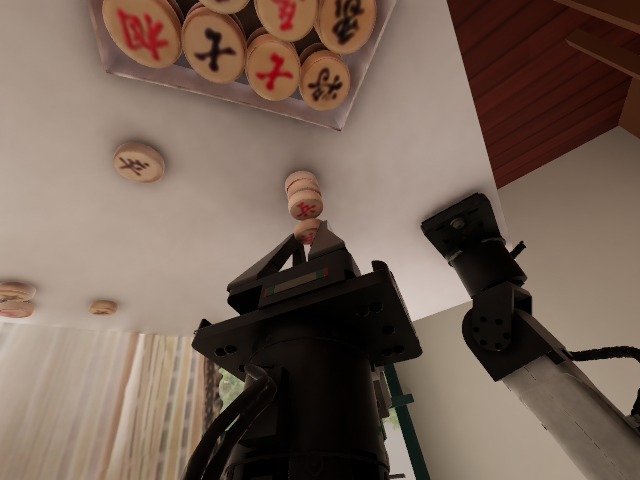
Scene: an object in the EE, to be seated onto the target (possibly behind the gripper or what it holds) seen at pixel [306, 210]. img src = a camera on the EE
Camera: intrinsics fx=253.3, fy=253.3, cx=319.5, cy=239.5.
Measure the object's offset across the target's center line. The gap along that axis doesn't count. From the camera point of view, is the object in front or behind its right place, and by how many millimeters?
Behind, 17 mm
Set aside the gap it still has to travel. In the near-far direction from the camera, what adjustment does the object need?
Move it nearer the camera.
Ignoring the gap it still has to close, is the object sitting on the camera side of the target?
No
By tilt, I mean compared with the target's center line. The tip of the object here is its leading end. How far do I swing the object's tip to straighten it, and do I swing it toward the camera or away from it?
5.2°, away from the camera
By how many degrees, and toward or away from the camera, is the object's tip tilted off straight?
5.2 degrees, toward the camera.
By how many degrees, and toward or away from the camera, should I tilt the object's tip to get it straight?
5.2 degrees, away from the camera.
